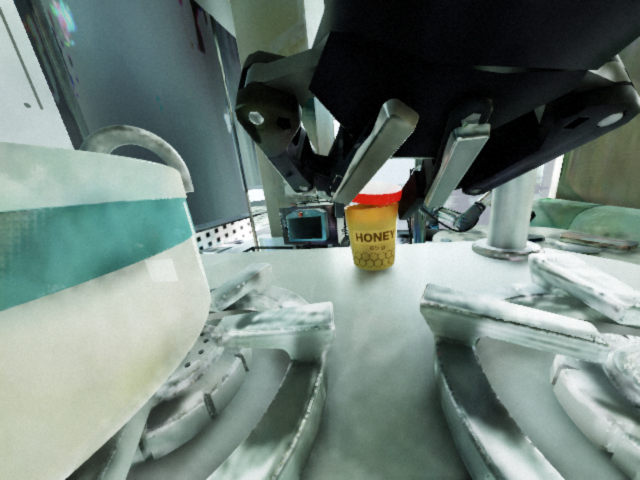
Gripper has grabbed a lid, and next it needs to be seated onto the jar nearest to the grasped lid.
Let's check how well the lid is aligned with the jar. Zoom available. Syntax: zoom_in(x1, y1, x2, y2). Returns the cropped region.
zoom_in(320, 150, 420, 250)
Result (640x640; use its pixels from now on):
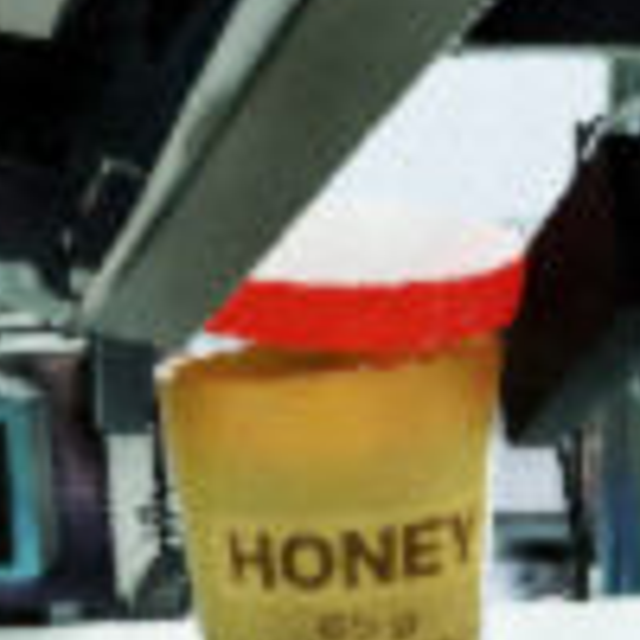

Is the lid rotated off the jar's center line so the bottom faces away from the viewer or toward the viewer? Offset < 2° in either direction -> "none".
away

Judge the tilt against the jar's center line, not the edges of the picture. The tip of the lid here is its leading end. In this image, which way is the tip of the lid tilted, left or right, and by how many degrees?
Left, 8 degrees

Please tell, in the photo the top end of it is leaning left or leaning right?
right

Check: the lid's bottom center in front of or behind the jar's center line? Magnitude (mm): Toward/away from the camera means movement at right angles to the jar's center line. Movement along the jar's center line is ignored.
Unclear from this view: somewhere between 17.0 mm in front and 13.0 mm behind. A closer look or another angle would help.

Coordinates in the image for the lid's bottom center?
(319, 293)

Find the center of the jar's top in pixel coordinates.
(321, 351)

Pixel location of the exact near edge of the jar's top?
(322, 374)

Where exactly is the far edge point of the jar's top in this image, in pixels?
(320, 334)

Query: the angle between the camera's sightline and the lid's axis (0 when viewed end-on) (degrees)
75°

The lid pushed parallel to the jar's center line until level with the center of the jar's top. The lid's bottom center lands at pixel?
(322, 352)

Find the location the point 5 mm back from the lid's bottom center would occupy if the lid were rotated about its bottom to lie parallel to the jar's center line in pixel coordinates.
(317, 255)
